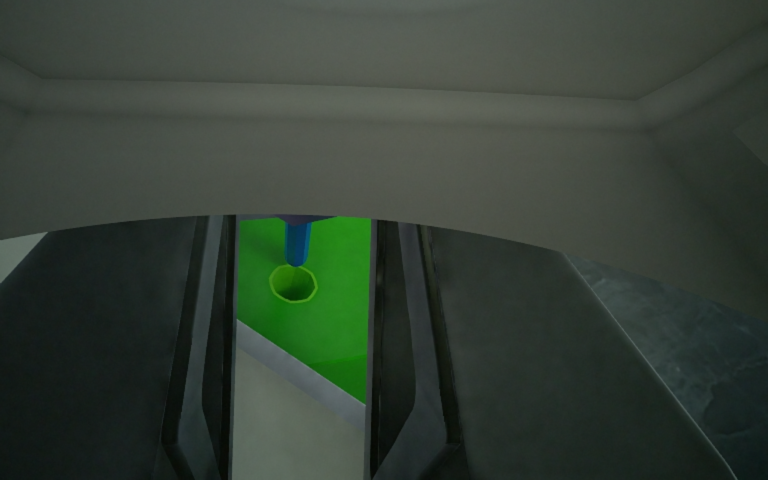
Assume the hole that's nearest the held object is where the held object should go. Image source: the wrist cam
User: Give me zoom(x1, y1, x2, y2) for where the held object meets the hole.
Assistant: zoom(180, 130, 370, 320)
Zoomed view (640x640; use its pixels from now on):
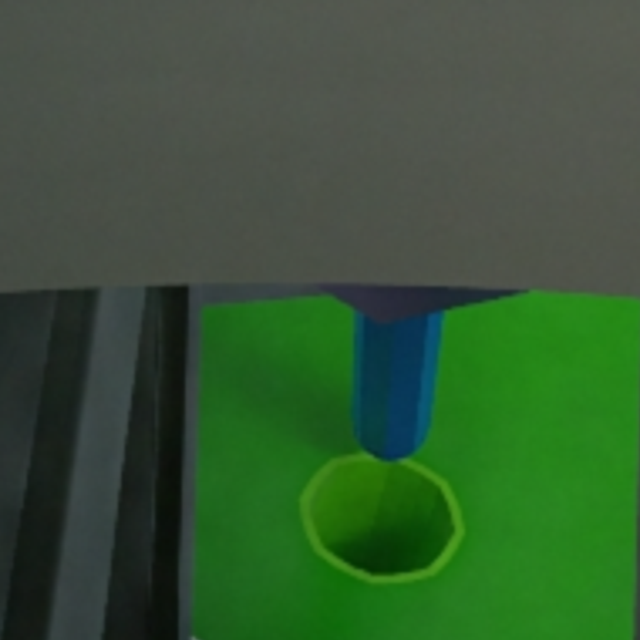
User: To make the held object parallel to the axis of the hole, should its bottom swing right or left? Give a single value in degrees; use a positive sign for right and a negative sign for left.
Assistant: -3
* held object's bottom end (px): [389, 434]
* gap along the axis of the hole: 0.40 cm
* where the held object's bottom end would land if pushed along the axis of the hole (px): [379, 471]
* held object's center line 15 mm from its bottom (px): [395, 361]
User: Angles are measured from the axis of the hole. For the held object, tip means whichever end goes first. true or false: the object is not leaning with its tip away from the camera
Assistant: false
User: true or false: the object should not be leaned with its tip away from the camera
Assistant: true
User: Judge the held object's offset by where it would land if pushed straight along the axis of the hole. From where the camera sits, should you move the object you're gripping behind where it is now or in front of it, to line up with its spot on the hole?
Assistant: In front
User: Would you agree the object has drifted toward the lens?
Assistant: No
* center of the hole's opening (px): [382, 516]
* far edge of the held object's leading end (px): [398, 403]
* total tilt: 23°
